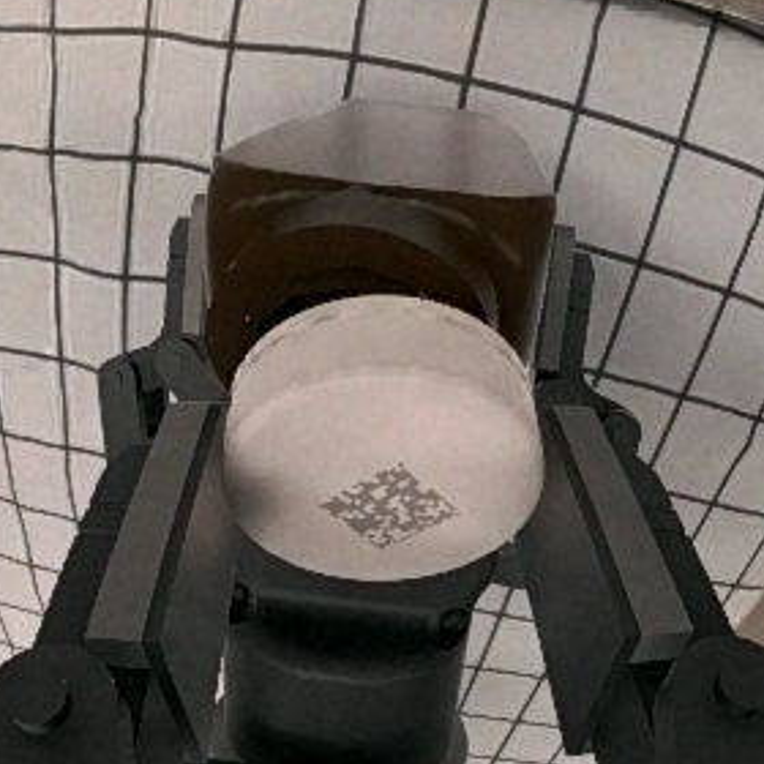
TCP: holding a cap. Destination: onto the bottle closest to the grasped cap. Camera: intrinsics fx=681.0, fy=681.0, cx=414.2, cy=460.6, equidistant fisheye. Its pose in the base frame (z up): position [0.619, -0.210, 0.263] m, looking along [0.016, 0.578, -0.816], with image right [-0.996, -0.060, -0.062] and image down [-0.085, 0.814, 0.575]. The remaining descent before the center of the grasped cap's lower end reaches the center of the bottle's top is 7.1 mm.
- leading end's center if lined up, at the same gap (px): [335, 418]
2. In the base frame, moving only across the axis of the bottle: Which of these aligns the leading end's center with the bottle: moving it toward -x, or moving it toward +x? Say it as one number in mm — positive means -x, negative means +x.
-6
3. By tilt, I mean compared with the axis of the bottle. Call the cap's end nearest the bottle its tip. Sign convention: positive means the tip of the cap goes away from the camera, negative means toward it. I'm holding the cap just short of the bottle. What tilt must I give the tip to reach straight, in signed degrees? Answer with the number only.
12
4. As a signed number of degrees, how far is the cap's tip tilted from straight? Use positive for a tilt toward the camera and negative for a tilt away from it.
+12°
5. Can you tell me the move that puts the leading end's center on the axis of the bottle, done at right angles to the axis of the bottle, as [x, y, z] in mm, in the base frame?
[5.9, 0.4, 0.0]
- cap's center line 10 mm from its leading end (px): [382, 480]
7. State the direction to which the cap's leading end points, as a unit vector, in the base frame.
[0.12, -0.23, -0.97]
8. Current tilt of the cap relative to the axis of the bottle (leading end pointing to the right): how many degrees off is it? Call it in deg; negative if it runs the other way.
-9
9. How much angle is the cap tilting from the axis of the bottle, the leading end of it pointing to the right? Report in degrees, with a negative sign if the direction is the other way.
-9
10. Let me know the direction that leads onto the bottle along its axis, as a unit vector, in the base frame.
[0.00, 0.00, -1.00]
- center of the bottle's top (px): [344, 391]
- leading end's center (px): [381, 419]
